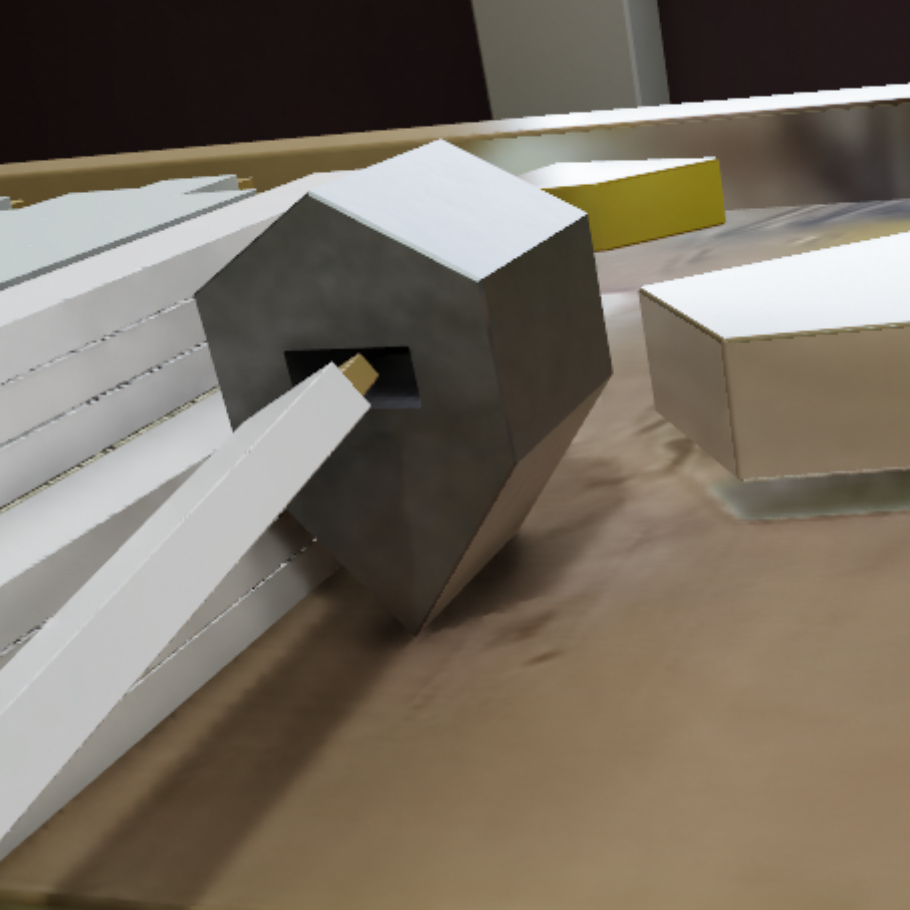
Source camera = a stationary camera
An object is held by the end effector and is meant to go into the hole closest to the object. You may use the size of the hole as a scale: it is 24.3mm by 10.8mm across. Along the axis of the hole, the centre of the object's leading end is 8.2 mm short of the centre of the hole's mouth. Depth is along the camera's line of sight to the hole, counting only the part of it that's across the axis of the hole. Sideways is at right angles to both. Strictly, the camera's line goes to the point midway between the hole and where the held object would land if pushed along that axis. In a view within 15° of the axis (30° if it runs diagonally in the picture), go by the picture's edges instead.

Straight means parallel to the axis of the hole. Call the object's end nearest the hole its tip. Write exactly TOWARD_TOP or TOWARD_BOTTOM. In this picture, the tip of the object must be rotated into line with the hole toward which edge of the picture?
TOWARD_BOTTOM

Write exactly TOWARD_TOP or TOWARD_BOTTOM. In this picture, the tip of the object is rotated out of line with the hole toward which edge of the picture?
TOWARD_TOP

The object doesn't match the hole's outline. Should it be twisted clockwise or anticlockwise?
clockwise

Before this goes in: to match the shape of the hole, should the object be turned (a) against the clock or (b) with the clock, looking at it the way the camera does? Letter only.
b
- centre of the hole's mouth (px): (352, 379)
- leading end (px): (325, 393)
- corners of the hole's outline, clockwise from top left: (283, 350), (408, 346), (422, 407), (298, 410)
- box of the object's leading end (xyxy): [272, 351, 380, 433]
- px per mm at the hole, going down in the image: 6.0
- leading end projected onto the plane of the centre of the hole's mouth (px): (350, 377)
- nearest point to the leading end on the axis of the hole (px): (327, 395)
